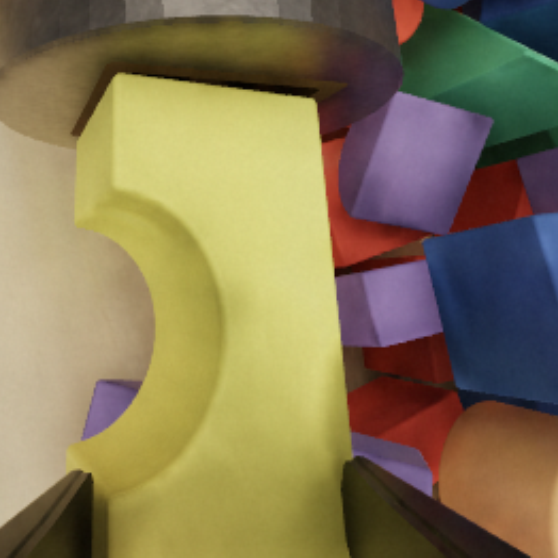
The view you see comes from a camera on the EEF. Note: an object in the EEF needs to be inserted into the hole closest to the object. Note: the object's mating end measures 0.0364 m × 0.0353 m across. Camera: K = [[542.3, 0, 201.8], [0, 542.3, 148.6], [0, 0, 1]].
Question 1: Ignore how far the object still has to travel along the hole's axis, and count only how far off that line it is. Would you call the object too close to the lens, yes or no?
Yes

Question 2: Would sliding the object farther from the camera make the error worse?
No

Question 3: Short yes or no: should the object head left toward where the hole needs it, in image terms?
No

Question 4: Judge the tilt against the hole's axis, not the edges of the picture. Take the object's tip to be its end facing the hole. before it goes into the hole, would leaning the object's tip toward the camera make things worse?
no

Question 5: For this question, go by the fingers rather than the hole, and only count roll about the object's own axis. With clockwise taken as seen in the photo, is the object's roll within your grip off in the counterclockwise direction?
No
